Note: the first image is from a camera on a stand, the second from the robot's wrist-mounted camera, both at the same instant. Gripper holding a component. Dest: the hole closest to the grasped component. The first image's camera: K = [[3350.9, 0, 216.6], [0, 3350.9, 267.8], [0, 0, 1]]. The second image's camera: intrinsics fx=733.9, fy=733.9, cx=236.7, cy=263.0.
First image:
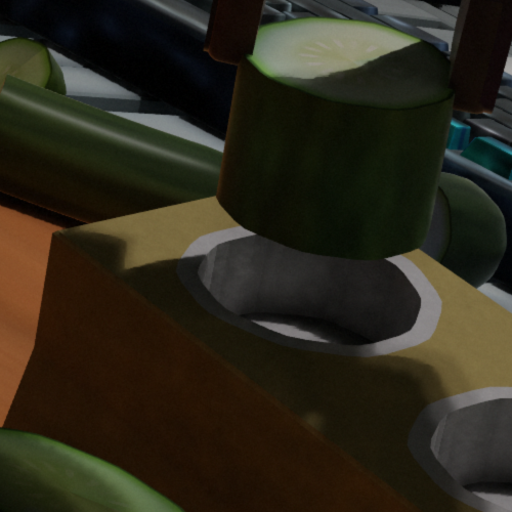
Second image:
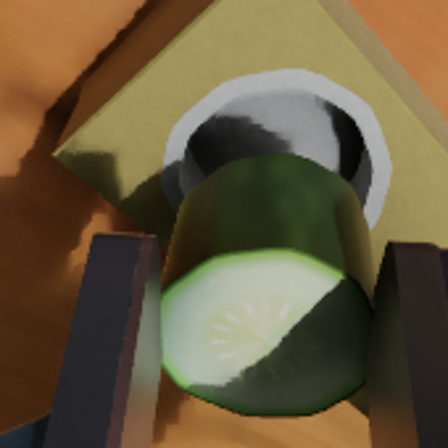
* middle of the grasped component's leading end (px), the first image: (325, 208)
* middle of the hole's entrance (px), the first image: (311, 286)
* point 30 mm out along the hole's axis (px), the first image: (349, 99)
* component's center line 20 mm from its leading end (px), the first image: (349, 79)
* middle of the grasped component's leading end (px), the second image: (271, 240)
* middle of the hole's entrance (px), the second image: (276, 178)
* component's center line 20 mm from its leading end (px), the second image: (265, 327)
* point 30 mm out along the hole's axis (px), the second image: (272, 294)
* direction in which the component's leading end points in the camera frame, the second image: [0.08, -0.61, 0.79]
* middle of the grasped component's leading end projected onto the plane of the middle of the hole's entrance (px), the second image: (273, 191)
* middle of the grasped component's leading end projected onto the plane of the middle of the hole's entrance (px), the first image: (308, 294)
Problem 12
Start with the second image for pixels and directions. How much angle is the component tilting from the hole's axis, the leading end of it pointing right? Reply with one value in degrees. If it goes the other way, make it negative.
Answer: 1
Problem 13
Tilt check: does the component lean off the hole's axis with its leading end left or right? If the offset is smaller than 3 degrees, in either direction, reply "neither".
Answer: neither
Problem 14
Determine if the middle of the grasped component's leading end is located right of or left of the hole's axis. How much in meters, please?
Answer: left, 0.0004 m
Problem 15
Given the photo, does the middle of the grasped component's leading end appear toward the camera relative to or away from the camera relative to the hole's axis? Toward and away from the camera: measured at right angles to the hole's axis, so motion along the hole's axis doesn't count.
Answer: away
